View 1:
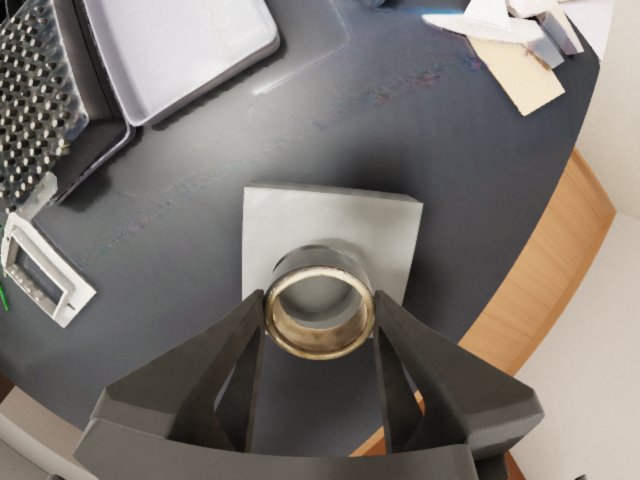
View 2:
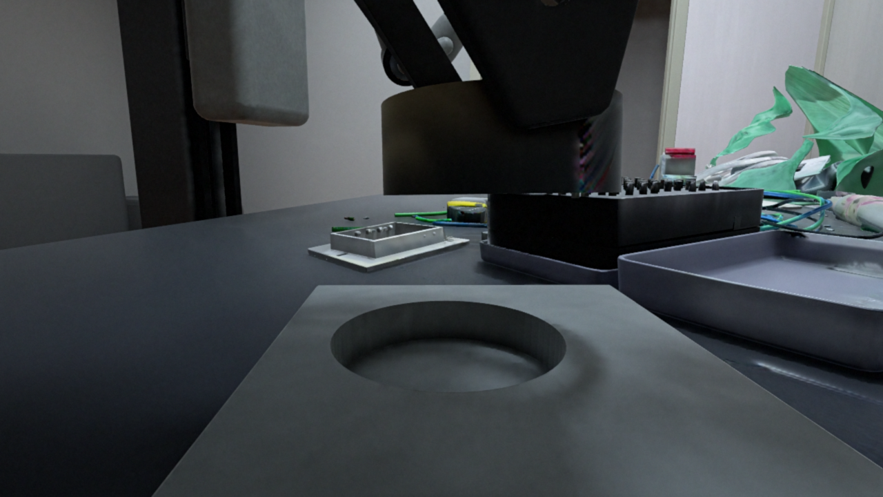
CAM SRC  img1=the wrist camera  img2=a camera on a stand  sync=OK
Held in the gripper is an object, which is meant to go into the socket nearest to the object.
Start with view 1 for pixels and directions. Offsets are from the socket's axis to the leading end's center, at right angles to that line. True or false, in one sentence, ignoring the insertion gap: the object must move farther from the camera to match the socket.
True, it must move farther from the camera.
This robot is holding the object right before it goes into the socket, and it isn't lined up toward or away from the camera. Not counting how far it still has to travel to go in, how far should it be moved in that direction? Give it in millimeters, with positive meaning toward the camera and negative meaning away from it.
-9.5 mm
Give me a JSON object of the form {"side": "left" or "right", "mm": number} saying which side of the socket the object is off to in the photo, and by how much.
{"side": "right", "mm": 1.5}
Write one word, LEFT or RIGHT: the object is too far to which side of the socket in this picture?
RIGHT
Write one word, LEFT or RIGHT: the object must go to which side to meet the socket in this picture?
LEFT
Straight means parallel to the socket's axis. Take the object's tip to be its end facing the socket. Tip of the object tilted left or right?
Right
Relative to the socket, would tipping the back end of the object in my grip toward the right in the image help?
Yes
